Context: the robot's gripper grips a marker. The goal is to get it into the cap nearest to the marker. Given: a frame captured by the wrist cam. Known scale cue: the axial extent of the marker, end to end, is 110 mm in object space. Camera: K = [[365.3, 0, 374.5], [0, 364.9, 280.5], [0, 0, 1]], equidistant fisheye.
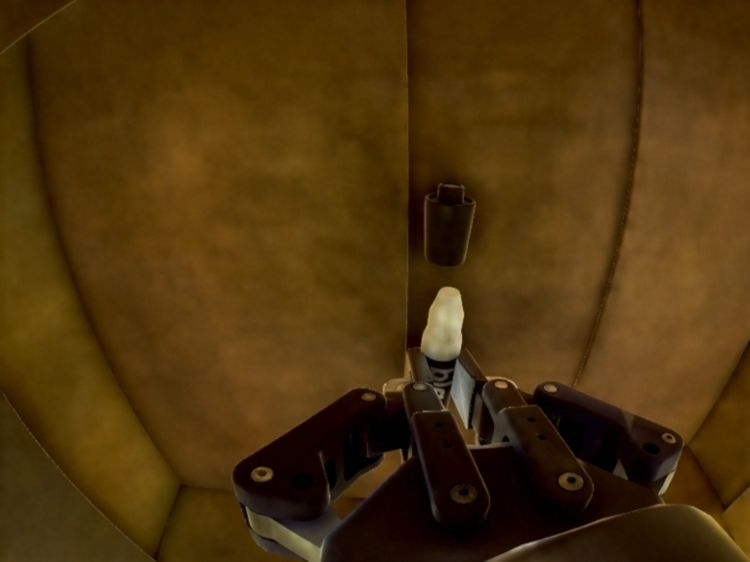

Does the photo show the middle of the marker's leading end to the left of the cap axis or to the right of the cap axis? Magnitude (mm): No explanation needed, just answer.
Right, 3.6 mm
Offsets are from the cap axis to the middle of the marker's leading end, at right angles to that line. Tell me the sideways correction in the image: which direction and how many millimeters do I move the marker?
Left, 3.6 mm
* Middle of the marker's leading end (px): (449, 291)
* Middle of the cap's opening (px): (444, 257)
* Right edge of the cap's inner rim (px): (464, 259)
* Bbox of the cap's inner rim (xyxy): [425, 250, 463, 265]
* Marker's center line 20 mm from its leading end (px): (443, 332)
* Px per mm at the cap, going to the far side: 1.0
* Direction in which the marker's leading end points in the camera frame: [0.04, -0.89, -0.46]
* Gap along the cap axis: 15.0 mm
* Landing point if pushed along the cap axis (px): (454, 257)
